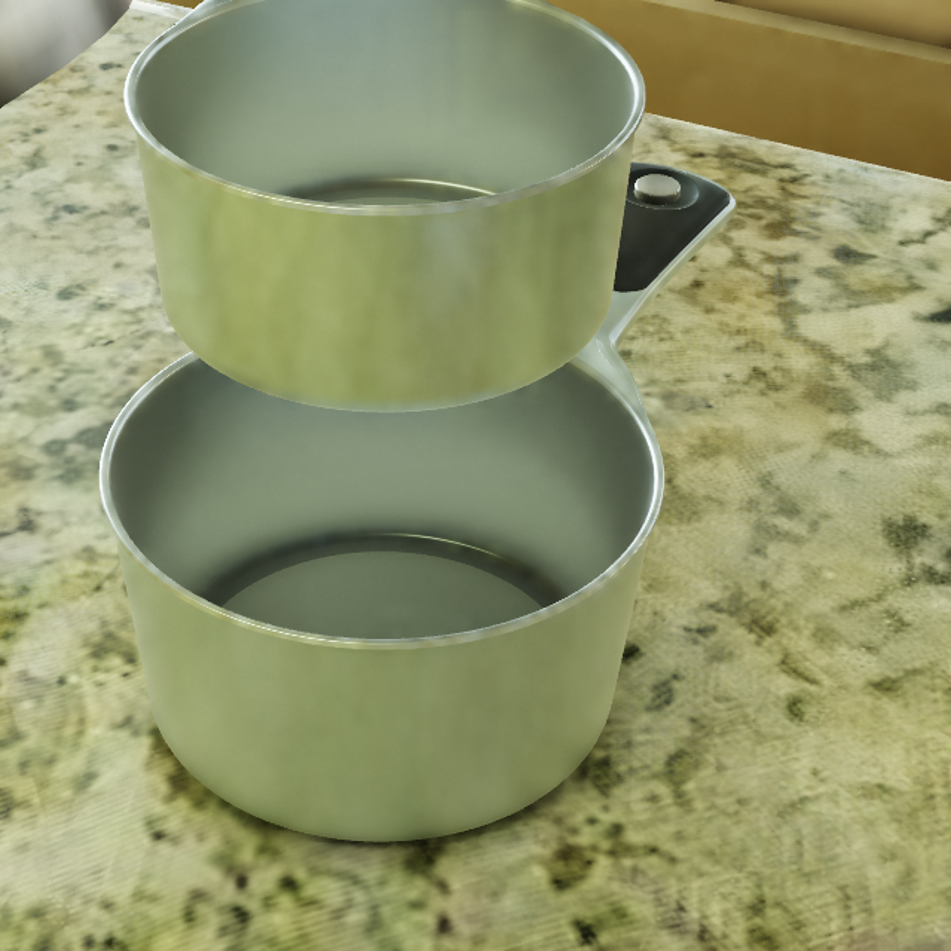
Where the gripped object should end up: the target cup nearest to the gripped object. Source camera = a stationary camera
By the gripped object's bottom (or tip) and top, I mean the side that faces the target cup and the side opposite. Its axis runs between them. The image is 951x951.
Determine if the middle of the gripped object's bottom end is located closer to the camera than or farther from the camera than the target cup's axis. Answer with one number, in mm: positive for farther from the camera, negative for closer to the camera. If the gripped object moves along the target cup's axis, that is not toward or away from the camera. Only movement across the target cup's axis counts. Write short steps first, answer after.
Bottom at [387, 292], target cup at [383, 458]
Gap along the axis ≈ 26.6 mm
Pushed straight in, it lands at [386, 437]
Its miss has a component of 21.2 px farther from the camera
Scale that way ≈ 3.79 px/mm
Offset = 21.2 / 3.79 = 5.6 mm
So: 5.6
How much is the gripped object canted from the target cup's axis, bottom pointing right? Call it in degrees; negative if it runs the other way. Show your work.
Bottom at [387, 292]
30 mm back along its center line: [386, 109]
If it were straight, that would be at [389, 110]
The difference has a component of 2.7 px left
At about 7.12 px/mm, that's 2.7 / 7.12 = 0.4 mm
Its top leans asin(0.4 / 30) = 1° that way, so its bottom points right
So: 1
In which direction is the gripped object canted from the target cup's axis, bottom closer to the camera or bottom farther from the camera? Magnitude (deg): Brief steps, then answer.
If it were straight, the gripped object would be seen about 58° from end-on
It's seen about 59° from end-on
Its top leans 59 - 58 = 1° farther from the camera, so its bottom points closer to the camera
So: closer, 1°
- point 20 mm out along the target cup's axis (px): [384, 350]
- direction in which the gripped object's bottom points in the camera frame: [-0.02, 0.81, 0.59]
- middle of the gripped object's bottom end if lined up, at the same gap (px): [384, 312]
